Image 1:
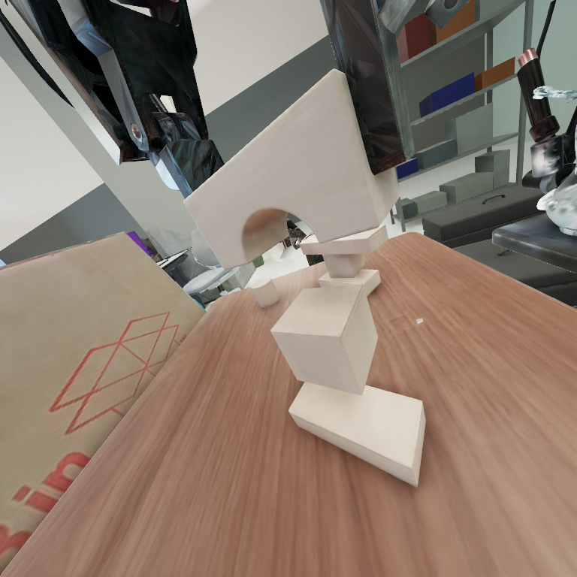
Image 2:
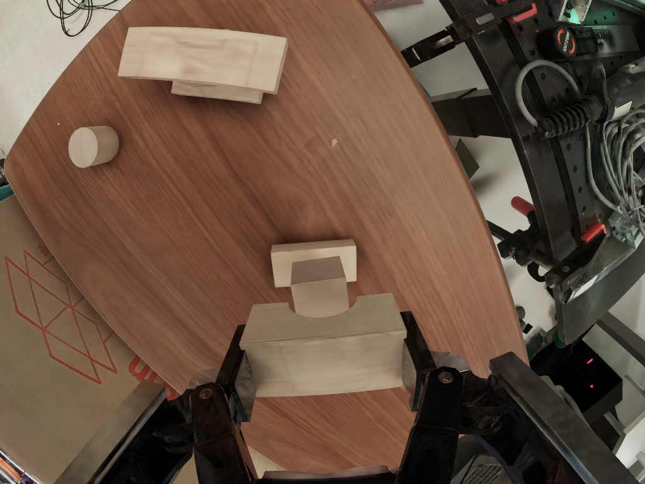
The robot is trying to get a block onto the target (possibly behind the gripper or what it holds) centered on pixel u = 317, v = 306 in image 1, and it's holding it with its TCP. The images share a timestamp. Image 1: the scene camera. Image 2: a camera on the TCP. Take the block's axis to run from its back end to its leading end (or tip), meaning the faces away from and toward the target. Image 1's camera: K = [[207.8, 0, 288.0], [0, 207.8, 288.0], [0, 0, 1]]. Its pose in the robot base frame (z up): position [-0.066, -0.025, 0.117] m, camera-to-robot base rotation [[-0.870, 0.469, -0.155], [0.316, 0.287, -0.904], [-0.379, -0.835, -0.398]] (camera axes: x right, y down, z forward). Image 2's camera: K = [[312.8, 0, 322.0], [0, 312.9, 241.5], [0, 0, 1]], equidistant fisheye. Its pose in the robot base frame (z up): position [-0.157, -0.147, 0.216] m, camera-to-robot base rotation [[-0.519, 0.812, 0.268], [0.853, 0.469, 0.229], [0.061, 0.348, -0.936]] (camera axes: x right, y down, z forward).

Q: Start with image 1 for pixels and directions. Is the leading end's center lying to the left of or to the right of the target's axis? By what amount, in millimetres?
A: 3.4 mm right

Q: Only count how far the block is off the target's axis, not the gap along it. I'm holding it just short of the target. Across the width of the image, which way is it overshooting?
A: To the right.

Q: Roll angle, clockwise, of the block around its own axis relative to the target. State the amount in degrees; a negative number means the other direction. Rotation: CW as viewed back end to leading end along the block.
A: +2

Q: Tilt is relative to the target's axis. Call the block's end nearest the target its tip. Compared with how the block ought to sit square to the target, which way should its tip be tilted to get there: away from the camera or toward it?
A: Away from the camera

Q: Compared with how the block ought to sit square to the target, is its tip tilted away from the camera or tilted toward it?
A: Toward it

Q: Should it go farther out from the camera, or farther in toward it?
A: Farther in toward the camera, 3.9 mm.

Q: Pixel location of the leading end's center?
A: [300, 239]

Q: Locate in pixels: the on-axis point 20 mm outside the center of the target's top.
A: [298, 261]

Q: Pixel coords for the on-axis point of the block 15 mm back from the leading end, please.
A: [282, 197]

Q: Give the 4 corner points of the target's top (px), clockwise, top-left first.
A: [302, 288], [364, 282], [340, 336], [268, 330]

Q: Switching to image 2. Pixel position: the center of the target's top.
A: [321, 305]

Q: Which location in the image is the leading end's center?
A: [324, 326]

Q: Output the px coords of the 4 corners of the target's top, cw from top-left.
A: [289, 284], [346, 276], [351, 324], [299, 331]

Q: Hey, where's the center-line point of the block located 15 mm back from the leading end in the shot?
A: [325, 346]

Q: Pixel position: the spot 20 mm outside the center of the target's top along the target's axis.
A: [324, 327]

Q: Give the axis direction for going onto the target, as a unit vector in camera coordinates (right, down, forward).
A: [-0.06, -0.35, 0.94]

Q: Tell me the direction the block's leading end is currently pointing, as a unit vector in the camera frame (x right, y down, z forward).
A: [0.00, -0.33, 0.94]

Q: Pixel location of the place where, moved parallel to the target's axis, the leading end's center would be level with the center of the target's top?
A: [321, 297]

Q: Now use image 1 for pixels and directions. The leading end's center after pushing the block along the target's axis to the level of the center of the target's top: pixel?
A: [323, 298]

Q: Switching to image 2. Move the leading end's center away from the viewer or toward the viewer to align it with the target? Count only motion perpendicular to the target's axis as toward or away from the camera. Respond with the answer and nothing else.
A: Away

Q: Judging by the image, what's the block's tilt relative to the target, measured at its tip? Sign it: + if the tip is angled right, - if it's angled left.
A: 3°

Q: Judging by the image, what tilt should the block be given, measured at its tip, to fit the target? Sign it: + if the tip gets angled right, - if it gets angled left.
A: -3°
